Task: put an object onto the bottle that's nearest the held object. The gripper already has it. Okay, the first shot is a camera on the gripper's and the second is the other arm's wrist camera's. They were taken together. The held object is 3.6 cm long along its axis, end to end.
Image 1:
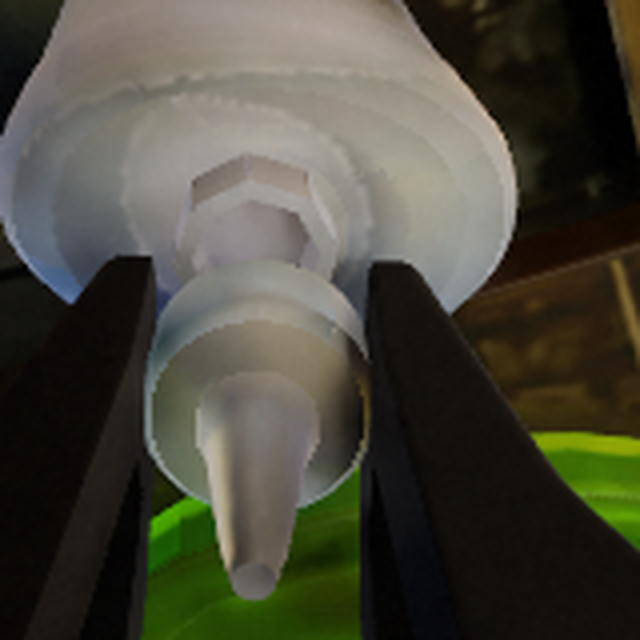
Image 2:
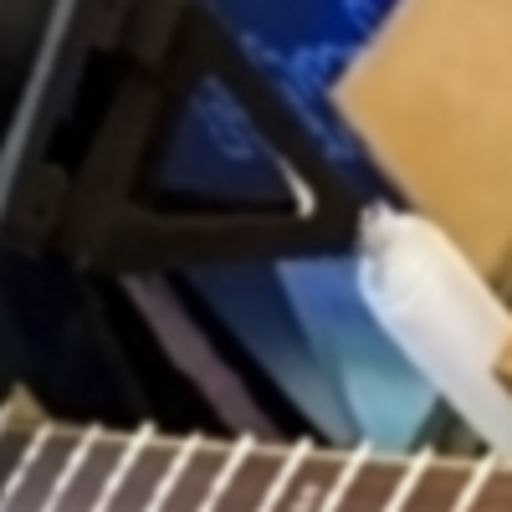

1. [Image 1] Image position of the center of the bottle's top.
(256, 259)
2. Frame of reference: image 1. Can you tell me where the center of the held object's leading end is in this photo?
(259, 363)
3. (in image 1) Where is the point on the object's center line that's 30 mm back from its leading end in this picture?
(254, 538)
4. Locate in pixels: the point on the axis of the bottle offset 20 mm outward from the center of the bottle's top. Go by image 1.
(263, 362)
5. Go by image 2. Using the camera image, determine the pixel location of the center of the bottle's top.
(367, 220)
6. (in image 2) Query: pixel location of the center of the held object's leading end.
(344, 236)
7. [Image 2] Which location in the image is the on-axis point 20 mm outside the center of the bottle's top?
(322, 161)
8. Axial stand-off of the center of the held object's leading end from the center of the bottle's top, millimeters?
2.1 mm
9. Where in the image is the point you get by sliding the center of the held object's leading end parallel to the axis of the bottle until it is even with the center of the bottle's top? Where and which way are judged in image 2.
(349, 242)
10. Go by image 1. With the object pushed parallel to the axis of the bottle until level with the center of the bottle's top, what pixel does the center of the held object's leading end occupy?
(258, 352)
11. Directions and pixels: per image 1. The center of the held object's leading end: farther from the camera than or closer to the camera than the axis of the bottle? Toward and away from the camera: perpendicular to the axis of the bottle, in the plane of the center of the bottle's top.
Farther
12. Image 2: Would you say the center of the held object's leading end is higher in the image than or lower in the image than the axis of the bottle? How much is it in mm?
Lower, 7.6 mm
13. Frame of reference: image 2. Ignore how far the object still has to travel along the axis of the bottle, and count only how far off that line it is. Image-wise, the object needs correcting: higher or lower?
Higher
